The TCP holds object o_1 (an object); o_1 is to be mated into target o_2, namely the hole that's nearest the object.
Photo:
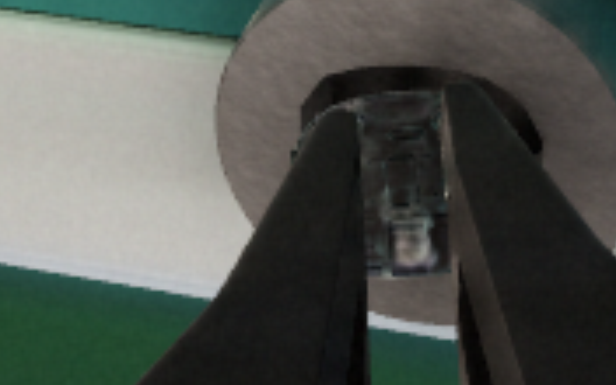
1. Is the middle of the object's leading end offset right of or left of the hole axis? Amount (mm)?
Left, 0.3 mm

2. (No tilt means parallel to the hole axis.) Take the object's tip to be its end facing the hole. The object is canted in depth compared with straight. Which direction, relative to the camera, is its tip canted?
Away from the camera

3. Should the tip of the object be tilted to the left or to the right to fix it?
The tip should be tilted to the right.

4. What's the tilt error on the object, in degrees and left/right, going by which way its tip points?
11° left

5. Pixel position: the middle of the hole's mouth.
(417,159)

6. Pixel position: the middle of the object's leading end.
(406,184)

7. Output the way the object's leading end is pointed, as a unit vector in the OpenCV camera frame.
[-0.02, -0.25, 0.97]

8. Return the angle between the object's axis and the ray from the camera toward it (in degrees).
29°

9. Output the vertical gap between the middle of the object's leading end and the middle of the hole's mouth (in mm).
4.1 mm

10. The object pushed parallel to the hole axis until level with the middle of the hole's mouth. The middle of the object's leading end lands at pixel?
(414,160)

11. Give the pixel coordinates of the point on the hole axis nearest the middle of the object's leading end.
(410,182)

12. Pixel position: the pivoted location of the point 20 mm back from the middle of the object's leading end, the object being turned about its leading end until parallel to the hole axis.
(362,321)
